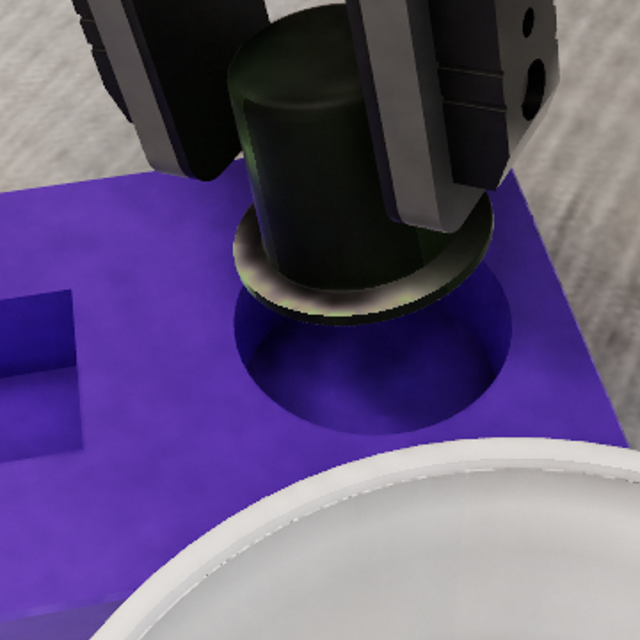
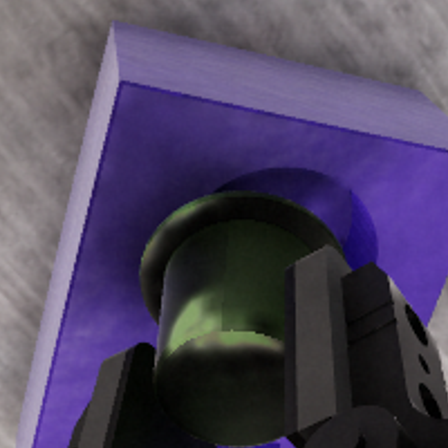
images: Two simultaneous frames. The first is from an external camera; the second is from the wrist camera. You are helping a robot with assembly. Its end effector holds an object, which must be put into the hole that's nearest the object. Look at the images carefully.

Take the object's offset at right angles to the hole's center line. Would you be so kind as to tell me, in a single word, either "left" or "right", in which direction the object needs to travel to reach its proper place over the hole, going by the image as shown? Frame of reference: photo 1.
right
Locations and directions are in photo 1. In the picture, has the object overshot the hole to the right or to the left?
It has overshot to the left.
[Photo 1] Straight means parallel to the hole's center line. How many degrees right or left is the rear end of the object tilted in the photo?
10.3° left.
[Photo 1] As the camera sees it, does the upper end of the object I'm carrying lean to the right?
No
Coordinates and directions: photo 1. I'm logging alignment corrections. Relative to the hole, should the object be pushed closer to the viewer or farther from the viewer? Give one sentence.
It should be pushed closer to the viewer.
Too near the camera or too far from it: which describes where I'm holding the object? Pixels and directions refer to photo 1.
Too far from it.
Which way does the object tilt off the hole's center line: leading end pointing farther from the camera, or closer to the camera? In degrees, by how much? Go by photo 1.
7.4 degrees closer
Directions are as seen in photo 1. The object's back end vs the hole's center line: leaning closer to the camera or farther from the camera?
farther
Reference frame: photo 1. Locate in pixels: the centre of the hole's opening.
(372,317)
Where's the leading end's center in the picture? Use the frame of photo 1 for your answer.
(363,235)
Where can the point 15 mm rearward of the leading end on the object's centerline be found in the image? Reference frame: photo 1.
(343,143)
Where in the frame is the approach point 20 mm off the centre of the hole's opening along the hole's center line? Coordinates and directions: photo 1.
(375,214)
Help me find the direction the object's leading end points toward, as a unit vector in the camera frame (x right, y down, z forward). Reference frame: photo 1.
[0.18, 0.73, 0.66]
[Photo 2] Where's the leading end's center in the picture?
(244,279)
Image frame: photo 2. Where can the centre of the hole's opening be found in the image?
(276,263)
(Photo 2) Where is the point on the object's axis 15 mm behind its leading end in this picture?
(240,335)
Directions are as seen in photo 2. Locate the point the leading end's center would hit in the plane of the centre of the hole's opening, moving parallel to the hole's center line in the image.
(236,255)
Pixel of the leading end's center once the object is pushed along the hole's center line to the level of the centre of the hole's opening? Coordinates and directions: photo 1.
(362,275)
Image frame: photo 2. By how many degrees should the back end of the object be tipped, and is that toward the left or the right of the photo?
12.5°, toward the right.
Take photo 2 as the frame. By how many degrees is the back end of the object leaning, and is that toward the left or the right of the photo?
12.5°, toward the left.
